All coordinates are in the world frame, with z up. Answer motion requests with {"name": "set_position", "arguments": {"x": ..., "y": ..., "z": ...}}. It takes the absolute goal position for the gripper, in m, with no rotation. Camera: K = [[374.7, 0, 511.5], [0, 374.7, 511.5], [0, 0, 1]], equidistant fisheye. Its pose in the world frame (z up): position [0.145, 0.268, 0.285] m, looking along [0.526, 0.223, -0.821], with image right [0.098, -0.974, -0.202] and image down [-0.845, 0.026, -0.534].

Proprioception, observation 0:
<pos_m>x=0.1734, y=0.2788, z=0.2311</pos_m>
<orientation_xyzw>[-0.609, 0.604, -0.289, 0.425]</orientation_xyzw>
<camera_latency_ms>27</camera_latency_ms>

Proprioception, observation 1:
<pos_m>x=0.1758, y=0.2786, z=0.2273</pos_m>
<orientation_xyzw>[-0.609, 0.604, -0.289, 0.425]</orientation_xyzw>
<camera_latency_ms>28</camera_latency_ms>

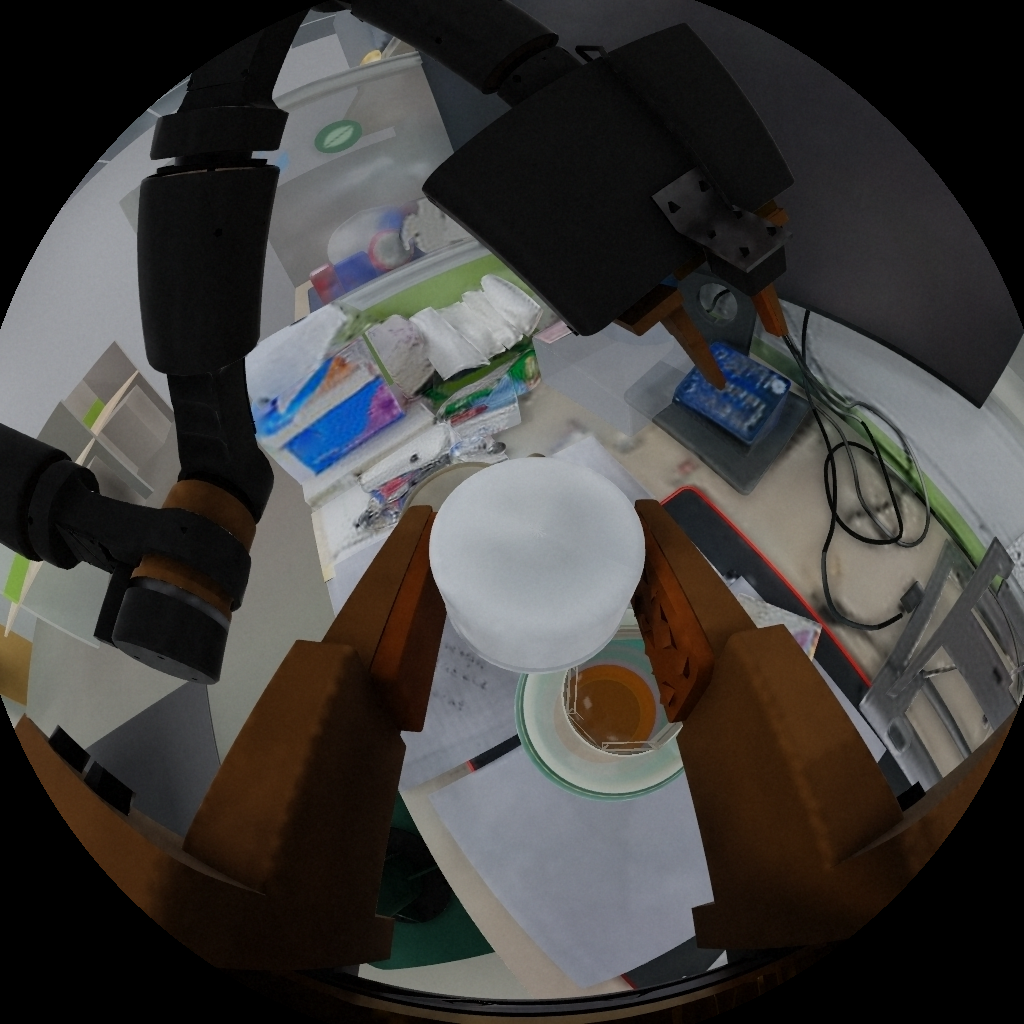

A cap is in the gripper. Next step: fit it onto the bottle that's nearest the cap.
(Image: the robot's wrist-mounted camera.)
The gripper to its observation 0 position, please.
{"name": "set_position", "arguments": {"x": 0.1734, "y": 0.2788, "z": 0.2311}}

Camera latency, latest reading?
28 ms

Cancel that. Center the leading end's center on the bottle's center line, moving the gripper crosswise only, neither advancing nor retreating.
{"name": "set_position", "arguments": {"x": 0.1605, "y": 0.2618, "z": 0.2273}}
